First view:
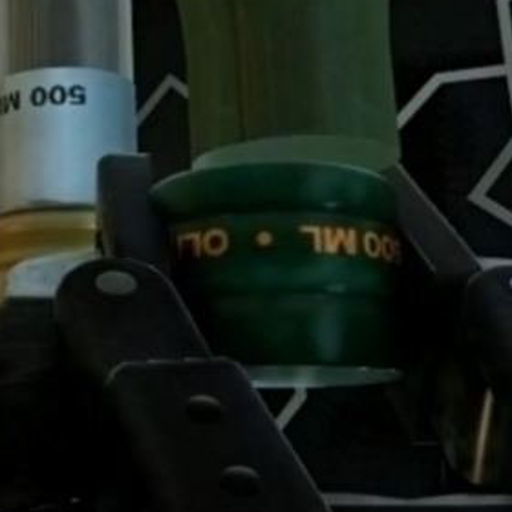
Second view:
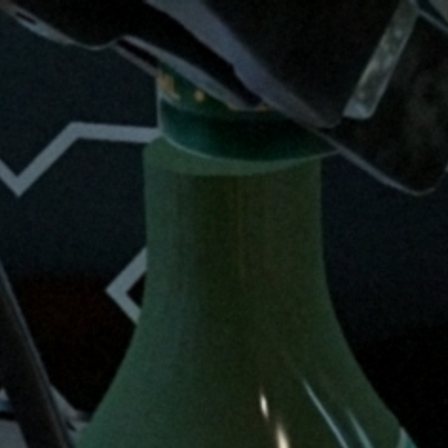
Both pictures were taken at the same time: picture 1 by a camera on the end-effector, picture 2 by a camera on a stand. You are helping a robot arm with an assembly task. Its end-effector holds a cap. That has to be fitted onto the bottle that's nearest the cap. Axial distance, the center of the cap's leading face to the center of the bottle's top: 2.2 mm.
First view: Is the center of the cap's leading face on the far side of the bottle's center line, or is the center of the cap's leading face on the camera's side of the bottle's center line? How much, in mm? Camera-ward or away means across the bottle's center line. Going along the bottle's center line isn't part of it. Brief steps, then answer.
The first view: leading end at (268, 189), bottle at (294, 162)
The second view: leading end at (268, 130), bottle at (231, 148)
Let g be the gap along the axis, d the offset away from the first view's camera, and s the offset to the right in the first view
s ≈ -3.4 mm
In the first view it looks 3.1 mm out along the axis: 0.97 g + 0.24 d = 3.1
In the second view it looks 5.4 mm across the axis (right is positive): 0.64 d - 0.77 s = 5.4
Solving: g = 2.1 mm, d = 4.3 mm
=> far side, 4.3 mm
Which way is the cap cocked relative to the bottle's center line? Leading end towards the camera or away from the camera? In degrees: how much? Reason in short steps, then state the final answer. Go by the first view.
If it were straight, the cap would be seen about 77° from end-on
It's seen about 77° from end-on
Its back end leans 77 - 77 = 0°
=> 0°
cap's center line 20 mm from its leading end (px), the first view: (276, 351)
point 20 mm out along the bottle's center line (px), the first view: (307, 328)
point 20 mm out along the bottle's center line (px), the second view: (227, 12)
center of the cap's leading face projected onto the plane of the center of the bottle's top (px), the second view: (269, 145)
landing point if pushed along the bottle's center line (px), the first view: (267, 172)
